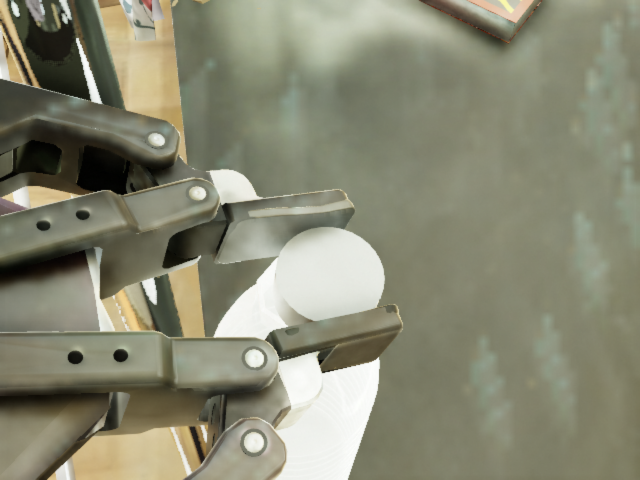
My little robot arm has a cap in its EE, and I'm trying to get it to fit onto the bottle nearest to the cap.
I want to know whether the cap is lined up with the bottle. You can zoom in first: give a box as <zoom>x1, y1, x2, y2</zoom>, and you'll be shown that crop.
<zoom>190, 150, 430, 390</zoom>
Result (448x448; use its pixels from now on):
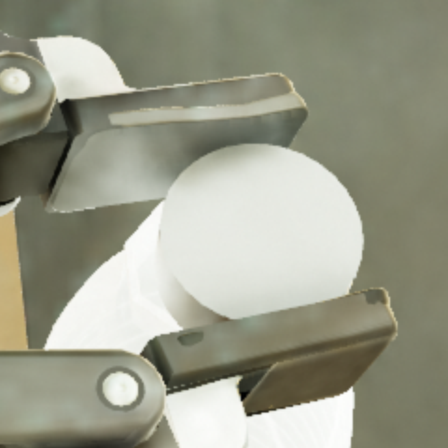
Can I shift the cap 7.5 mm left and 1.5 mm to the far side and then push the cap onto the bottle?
Not yet. Tilt the cap's top 4.4° left, pivoting on its leading end. Then make that move, and push it straight on.
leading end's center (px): (251, 268)
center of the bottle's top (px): (202, 262)
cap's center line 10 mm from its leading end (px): (260, 237)
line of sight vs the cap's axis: 27.6°
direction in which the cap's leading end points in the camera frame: [-0.13, 0.51, 0.85]
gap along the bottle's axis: 2.4 mm
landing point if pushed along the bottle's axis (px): (250, 275)
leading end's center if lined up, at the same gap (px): (203, 255)
